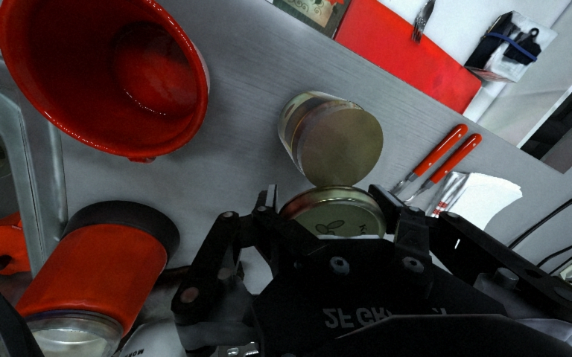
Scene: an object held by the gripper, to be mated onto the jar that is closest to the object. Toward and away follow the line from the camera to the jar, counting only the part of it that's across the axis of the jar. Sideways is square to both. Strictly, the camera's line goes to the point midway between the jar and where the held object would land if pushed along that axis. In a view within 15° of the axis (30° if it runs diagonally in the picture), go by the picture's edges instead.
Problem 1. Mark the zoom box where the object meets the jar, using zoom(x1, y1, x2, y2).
zoom(160, 50, 410, 300)
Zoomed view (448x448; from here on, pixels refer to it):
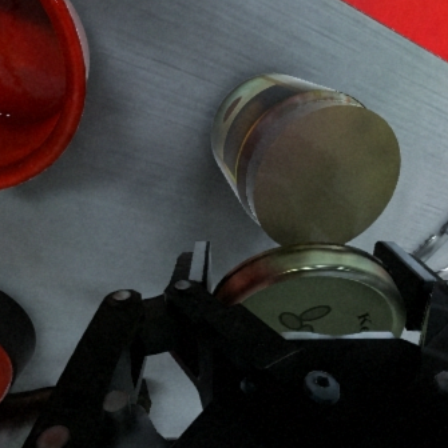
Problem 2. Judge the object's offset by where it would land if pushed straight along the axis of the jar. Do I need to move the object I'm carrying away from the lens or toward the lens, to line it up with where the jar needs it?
I need to move it toward the lens.
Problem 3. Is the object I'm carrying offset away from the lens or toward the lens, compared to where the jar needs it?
It's offset away from the lens.
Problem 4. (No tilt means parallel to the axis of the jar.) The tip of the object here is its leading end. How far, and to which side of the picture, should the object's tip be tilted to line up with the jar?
14° to the left
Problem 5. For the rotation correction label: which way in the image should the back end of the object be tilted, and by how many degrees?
Right, 14°
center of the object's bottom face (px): (301, 313)
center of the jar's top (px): (328, 186)
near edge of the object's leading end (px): (247, 258)
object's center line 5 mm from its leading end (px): (303, 323)
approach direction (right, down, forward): [-0.22, -0.49, 0.84]
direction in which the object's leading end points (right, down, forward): [-0.02, -0.61, 0.79]
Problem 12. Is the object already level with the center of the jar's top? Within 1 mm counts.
no
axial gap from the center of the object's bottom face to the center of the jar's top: 31.0 mm
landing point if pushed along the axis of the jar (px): (275, 268)
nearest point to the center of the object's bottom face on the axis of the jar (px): (368, 219)
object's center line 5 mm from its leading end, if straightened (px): (306, 322)
